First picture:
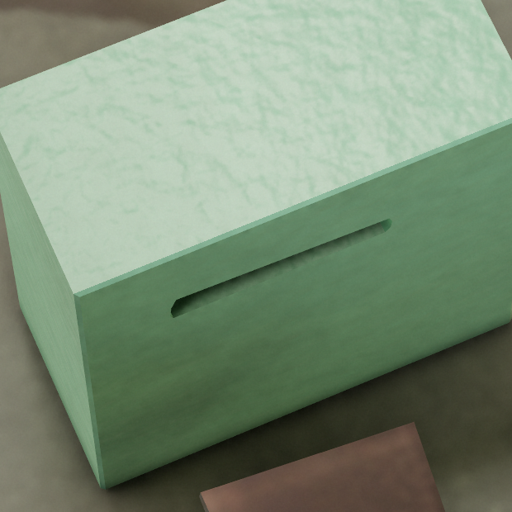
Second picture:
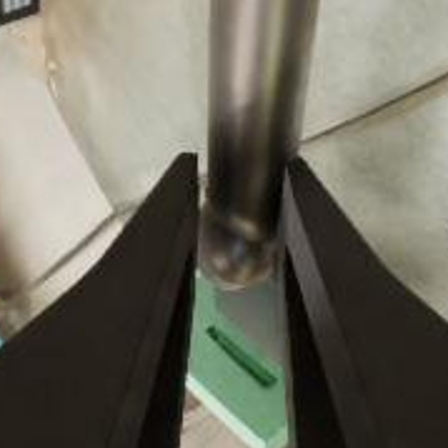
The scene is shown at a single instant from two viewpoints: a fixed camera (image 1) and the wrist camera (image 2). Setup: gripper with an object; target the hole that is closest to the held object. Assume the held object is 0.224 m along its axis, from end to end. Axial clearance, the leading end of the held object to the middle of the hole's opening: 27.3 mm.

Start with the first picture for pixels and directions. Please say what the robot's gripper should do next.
Swing the object's back end 5° to the right and 3° toward the viewer, pivoting on its leading end. Move the object 8.1 mm to the right and 1.2 mm away from the viewer. Then slide it straight in.
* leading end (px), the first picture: (306, 458)
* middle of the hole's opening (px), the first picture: (281, 265)
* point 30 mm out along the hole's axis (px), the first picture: (370, 452)
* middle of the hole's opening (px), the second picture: (238, 356)
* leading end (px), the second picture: (250, 338)
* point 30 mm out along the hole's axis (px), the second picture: (230, 318)
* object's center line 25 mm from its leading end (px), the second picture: (254, 297)
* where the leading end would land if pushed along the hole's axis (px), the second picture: (255, 371)
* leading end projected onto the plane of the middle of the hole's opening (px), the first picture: (227, 287)
